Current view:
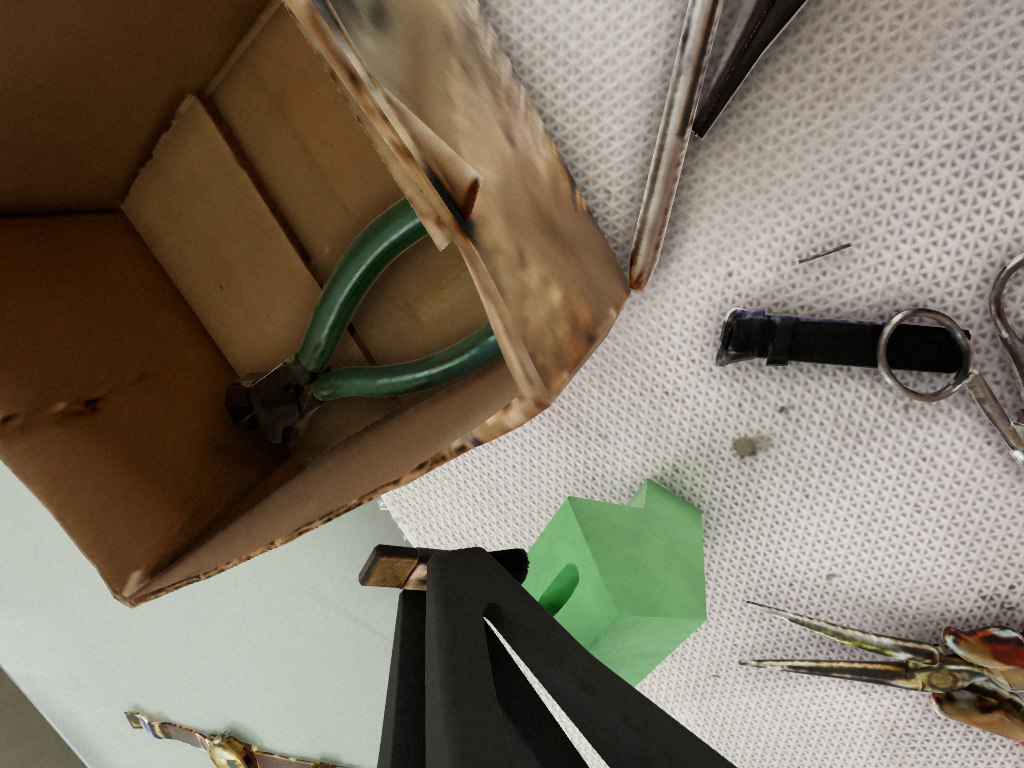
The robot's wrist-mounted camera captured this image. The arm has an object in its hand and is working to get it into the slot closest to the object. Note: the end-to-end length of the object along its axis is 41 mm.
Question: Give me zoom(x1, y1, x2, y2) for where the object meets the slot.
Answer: zoom(280, 358, 690, 768)
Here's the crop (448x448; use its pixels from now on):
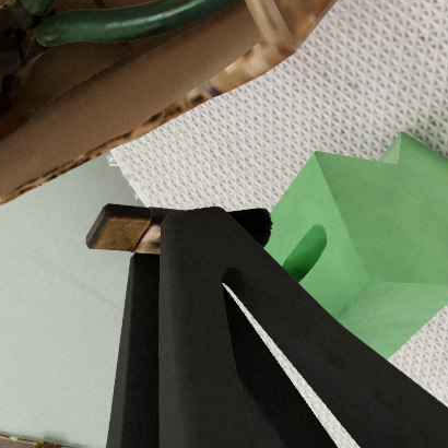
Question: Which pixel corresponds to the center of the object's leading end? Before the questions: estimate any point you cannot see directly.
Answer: (263, 239)
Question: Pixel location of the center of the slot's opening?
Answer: (303, 257)
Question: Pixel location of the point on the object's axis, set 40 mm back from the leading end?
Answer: (99, 226)
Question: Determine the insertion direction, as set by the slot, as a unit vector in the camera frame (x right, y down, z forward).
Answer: [0.87, 0.24, 0.44]
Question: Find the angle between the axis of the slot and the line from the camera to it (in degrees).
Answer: 56 degrees
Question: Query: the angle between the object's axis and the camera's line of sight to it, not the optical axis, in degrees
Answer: 56 degrees
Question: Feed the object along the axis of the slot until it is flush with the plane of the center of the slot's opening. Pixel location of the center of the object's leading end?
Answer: (319, 244)
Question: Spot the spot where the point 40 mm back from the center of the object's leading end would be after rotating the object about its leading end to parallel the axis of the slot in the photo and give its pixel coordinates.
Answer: (95, 225)
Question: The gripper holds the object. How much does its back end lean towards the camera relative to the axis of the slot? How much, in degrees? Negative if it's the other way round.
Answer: 3
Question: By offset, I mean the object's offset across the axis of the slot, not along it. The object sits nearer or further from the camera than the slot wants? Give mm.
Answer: Nearer, 7.0 mm.
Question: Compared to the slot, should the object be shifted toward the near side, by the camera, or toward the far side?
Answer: Toward the far side, 7.0 mm.
